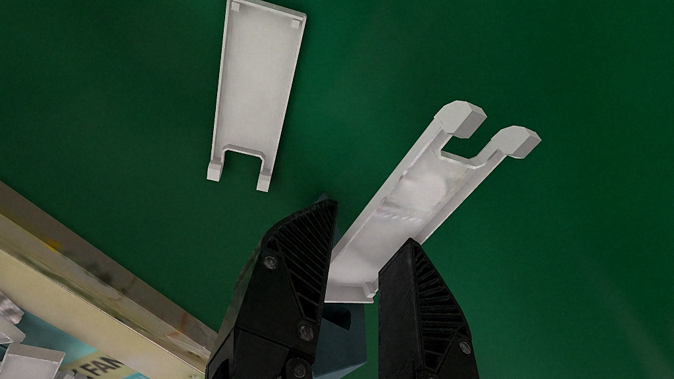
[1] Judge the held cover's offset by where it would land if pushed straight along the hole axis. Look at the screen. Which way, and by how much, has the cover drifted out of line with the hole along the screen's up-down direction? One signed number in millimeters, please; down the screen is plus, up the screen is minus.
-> +1.7 mm

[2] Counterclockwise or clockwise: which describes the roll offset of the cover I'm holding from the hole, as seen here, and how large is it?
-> Counterclockwise, 19°.

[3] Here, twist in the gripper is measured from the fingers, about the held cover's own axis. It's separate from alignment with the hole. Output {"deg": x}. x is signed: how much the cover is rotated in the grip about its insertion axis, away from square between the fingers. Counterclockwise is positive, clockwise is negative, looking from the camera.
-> {"deg": 24}

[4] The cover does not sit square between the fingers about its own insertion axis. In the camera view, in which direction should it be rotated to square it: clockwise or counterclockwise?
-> Clockwise

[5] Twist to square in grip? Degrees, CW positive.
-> +24°

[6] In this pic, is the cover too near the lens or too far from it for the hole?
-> Too far

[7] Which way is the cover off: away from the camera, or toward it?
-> away

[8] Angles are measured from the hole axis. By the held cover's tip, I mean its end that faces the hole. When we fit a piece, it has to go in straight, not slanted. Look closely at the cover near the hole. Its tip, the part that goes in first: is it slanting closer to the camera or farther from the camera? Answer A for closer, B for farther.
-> B

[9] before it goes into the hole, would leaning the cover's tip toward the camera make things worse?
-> no

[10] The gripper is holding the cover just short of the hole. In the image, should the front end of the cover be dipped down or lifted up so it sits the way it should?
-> up
